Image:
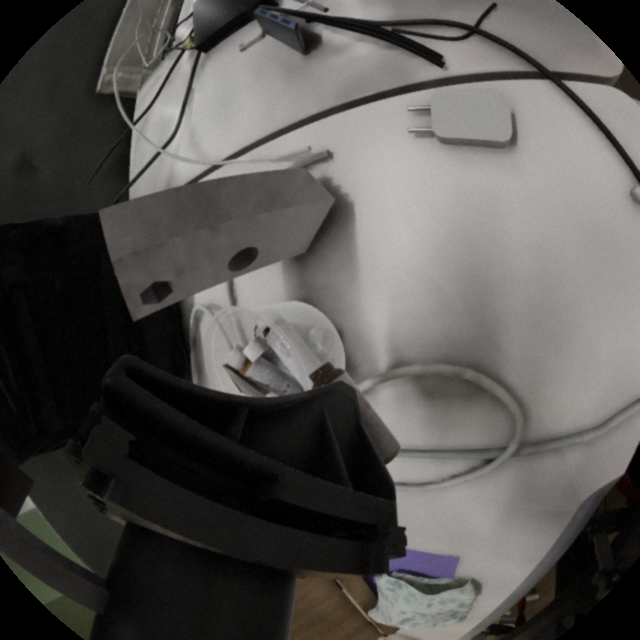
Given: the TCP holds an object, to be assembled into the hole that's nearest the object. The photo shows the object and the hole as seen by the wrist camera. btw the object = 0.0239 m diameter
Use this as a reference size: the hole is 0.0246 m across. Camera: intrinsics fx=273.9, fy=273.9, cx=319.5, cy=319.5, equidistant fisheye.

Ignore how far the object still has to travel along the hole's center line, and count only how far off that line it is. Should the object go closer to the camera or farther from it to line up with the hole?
Farther
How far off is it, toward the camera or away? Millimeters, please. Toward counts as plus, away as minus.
+2.7 mm
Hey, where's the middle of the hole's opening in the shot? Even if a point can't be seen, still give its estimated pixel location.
(243, 259)
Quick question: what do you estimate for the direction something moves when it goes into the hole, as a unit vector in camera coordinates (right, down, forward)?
[-0.58, -0.80, 0.17]
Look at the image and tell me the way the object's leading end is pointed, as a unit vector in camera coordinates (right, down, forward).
[-0.59, -0.79, 0.20]
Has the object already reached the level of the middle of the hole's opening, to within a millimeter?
no
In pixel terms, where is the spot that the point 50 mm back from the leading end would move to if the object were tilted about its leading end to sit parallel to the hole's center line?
(367, 433)
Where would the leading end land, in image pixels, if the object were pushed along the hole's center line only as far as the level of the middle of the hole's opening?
(242, 258)
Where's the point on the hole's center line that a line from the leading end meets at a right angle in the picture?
(319, 368)
